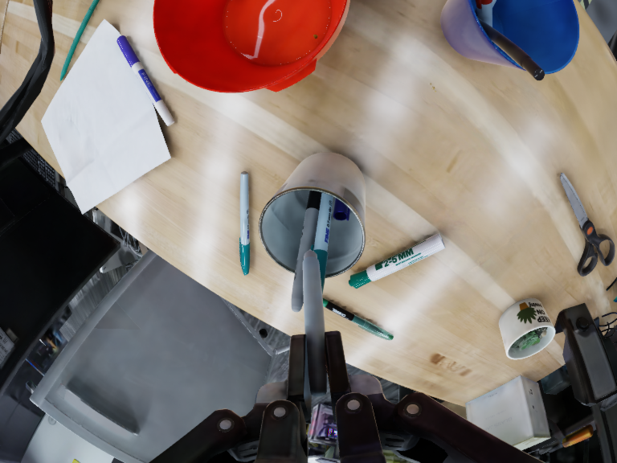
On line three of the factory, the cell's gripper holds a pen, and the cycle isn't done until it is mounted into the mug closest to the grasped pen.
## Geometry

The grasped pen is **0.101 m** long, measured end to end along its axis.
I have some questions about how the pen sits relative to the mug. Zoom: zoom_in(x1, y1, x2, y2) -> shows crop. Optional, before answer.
zoom_in(220, 130, 440, 350)
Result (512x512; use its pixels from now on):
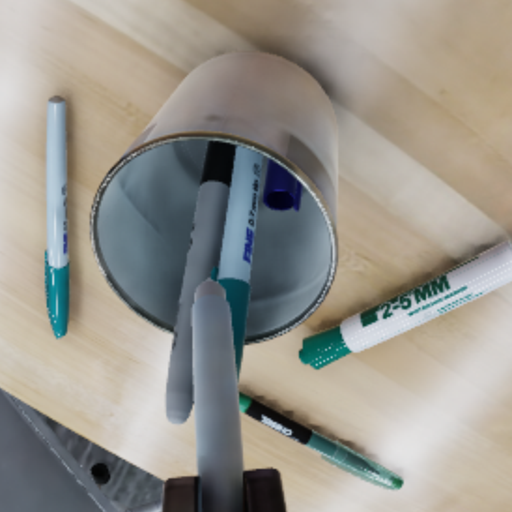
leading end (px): [209, 278]
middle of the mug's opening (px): [209, 252]
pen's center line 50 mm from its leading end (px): [217, 406]
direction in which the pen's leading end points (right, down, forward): [-0.03, -0.52, 0.85]
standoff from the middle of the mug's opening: 5.7 mm
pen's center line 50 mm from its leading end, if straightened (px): [166, 406]
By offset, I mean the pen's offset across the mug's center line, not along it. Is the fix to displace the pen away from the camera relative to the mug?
No
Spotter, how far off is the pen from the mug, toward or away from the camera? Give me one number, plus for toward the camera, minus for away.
-4.5 mm
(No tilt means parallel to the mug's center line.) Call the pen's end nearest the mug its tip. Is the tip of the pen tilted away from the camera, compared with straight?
Yes
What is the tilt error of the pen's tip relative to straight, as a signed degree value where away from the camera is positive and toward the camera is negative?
+4.8°
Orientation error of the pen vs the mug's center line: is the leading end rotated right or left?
left
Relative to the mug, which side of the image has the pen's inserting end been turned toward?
Left
